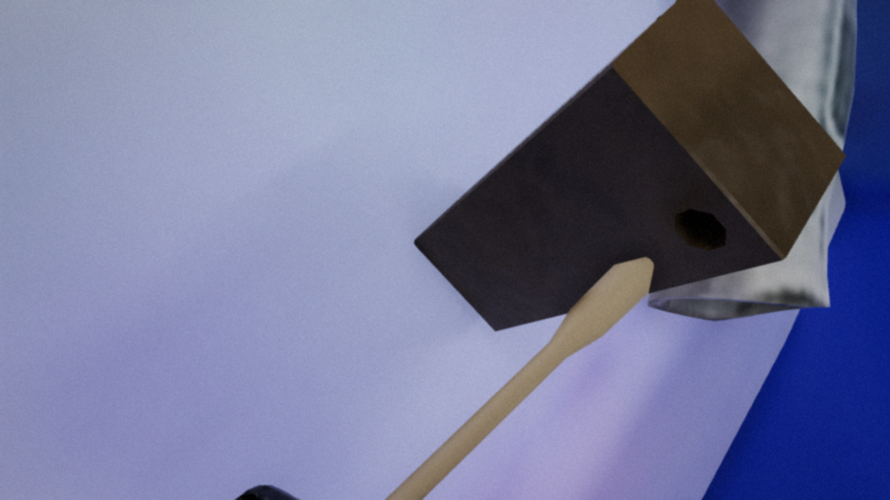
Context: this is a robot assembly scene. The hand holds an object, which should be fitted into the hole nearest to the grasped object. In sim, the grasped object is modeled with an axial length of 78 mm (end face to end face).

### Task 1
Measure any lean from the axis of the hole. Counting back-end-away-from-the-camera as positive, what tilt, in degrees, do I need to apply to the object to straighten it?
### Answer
-6 degrees
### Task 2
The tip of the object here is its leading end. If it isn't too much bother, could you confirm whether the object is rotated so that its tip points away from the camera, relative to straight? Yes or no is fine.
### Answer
No
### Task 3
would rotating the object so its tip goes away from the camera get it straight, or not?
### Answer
yes
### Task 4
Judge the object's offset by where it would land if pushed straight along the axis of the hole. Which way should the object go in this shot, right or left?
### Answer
It should go right.
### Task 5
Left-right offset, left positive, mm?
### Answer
2 mm
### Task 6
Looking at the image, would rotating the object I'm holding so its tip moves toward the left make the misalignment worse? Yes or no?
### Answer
No
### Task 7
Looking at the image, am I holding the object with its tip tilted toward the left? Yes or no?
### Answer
No
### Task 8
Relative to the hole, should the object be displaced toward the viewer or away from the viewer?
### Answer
Toward the viewer
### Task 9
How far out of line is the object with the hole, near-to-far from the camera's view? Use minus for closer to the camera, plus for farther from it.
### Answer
+5 mm
